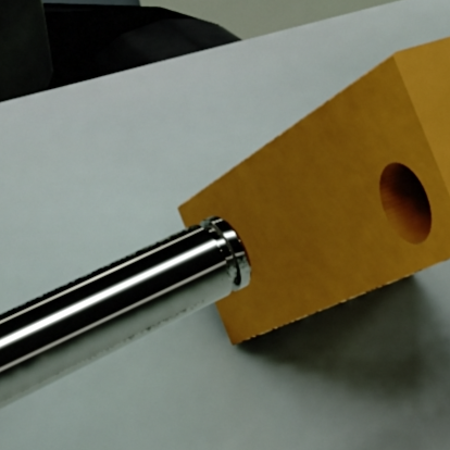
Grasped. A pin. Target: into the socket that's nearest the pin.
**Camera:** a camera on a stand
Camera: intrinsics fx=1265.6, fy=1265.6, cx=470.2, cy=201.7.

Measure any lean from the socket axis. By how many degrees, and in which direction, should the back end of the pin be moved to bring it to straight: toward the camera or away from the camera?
2°, toward the camera
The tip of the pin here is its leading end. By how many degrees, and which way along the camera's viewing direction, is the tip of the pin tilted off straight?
2° toward the camera
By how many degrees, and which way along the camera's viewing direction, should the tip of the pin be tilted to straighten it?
2° away from the camera
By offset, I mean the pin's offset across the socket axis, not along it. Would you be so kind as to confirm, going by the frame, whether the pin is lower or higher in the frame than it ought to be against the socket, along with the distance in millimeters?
Higher, 2 mm
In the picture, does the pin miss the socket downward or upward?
It misses upward in the picture.
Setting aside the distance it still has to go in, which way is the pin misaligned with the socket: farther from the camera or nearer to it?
Farther
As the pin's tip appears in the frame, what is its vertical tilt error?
Tip tilted up
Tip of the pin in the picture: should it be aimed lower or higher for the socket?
lower
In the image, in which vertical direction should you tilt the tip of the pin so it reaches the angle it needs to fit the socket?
Down
